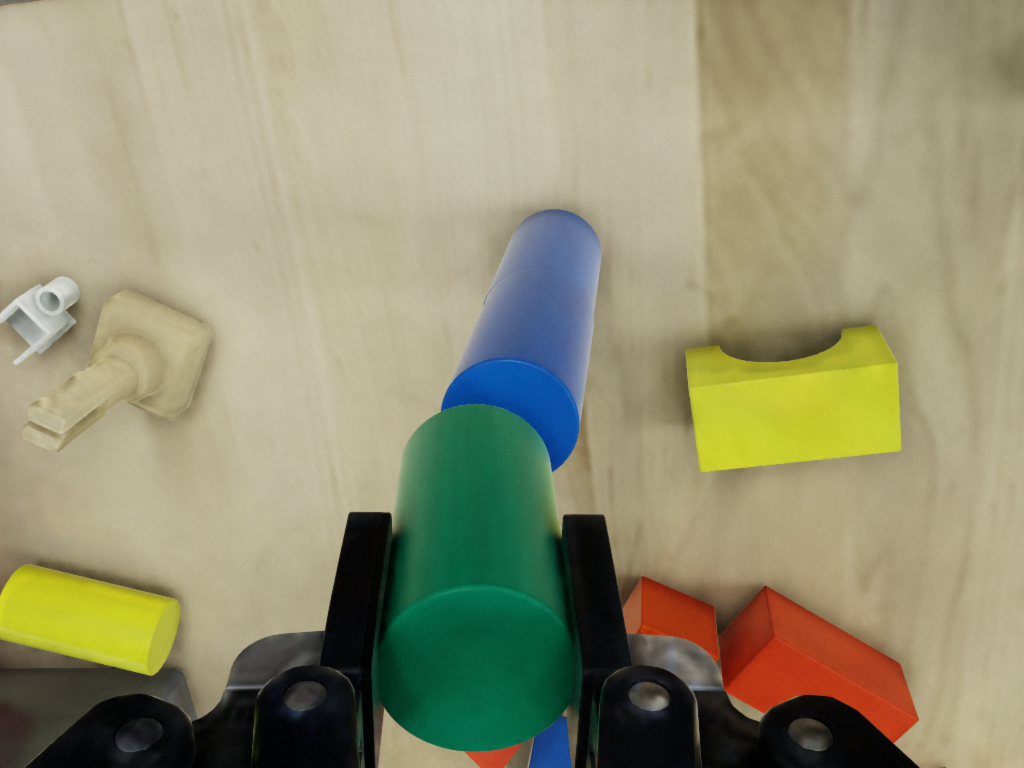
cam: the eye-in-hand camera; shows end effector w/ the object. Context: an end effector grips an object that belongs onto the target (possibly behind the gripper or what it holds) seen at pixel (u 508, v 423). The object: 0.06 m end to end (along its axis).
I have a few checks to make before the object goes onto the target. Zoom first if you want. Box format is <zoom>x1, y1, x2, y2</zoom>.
<zoom>220, 280, 670, 730</zoom>
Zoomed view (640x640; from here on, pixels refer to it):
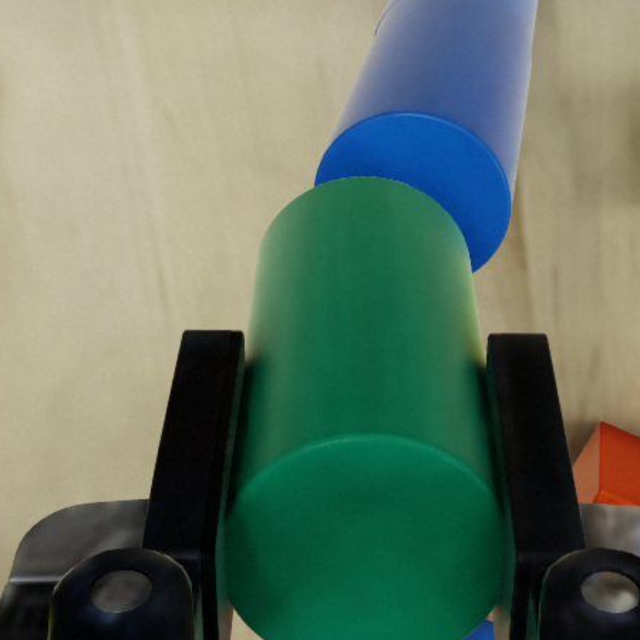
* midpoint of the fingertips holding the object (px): (364, 397)
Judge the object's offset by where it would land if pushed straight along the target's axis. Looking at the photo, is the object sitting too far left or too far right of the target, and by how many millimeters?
Too far left, 3.7 mm
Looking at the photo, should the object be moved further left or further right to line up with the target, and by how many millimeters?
Further right, 3.7 mm
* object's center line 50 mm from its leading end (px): (365, 500)
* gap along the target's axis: 17.0 mm
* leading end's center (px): (363, 271)
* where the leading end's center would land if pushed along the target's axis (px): (381, 214)
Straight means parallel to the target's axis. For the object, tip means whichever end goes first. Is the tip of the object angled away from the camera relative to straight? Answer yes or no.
yes
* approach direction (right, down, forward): [0.12, -0.42, 0.90]
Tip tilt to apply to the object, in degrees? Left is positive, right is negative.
-8.5°
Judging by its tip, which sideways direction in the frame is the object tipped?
Left
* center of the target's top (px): (410, 204)
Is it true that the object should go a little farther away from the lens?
No
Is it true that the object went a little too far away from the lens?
Yes
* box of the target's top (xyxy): [313, 113, 509, 290]
